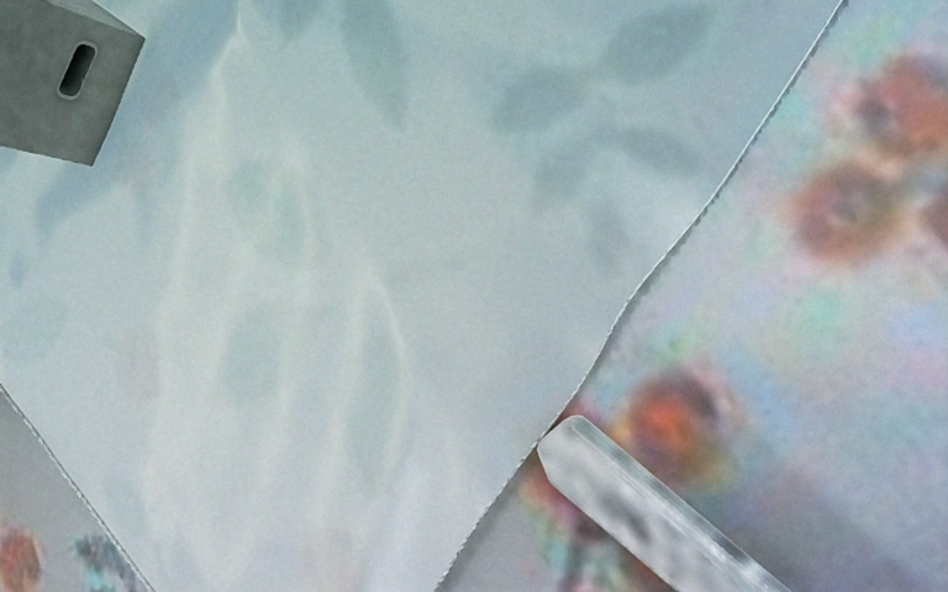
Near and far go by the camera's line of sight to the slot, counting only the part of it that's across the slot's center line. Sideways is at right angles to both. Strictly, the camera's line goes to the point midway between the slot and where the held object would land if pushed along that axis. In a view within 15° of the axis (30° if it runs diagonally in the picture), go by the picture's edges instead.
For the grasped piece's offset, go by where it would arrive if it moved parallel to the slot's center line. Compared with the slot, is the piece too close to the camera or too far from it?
Too close
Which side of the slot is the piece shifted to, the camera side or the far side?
The camera side, 1.9 mm.
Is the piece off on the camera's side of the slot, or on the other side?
the camera's side
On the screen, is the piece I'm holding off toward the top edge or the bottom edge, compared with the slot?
top
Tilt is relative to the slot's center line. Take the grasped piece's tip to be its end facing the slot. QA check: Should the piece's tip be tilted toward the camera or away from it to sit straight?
The tip should be tilted 5° away from the camera.
